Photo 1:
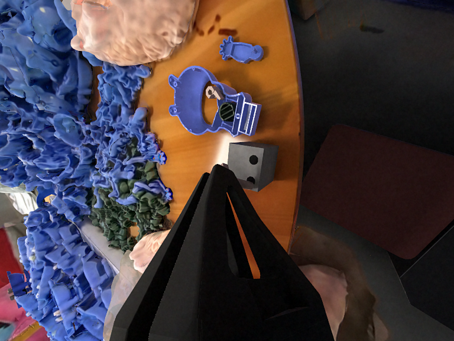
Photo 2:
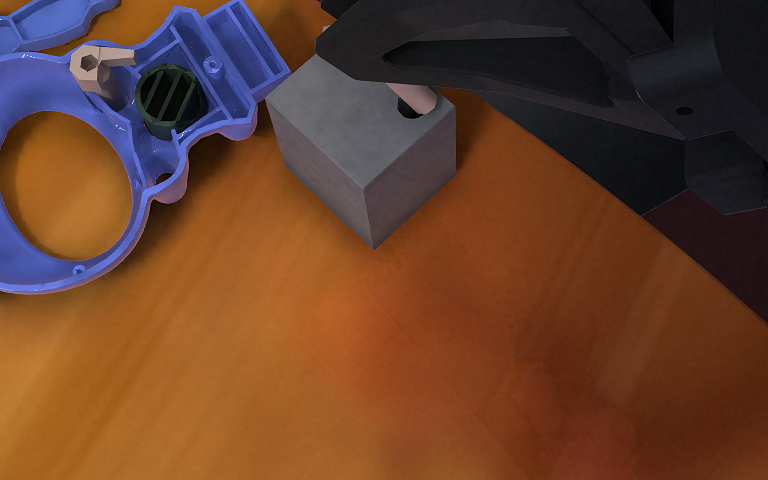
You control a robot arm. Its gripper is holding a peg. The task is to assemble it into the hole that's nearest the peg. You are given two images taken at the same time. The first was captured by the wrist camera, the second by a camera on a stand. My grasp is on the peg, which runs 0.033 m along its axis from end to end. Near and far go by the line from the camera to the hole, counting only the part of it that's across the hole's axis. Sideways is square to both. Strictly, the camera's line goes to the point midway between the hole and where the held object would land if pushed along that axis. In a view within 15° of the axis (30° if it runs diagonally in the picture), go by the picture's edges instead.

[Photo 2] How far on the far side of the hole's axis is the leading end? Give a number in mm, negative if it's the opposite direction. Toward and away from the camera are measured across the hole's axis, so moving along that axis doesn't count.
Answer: -1

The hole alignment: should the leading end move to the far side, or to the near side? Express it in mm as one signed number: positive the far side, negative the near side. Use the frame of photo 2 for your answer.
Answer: 1

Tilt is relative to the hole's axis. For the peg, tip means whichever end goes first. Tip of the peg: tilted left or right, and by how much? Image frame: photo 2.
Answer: Right by 25.6°

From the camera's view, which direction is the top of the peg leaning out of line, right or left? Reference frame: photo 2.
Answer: Left

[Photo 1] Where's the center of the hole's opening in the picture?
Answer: (250, 181)

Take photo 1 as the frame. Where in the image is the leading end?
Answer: (250, 185)

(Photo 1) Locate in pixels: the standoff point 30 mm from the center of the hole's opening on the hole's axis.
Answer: (231, 191)

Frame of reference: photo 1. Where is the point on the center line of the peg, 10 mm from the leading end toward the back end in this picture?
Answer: (242, 183)

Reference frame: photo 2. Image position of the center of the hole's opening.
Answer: (412, 104)

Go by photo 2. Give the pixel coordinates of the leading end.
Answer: (425, 101)

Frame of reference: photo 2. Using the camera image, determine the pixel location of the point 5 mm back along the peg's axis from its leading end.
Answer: (415, 92)

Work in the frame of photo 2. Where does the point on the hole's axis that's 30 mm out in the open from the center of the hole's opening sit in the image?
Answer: (407, 38)

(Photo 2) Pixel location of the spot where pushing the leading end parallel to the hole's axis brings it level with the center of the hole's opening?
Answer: (425, 108)

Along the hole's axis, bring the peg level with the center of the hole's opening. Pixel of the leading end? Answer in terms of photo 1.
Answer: (252, 184)

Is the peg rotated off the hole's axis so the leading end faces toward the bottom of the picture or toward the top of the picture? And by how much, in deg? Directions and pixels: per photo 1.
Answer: down, 25.8 degrees

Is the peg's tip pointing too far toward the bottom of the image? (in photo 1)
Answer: Yes
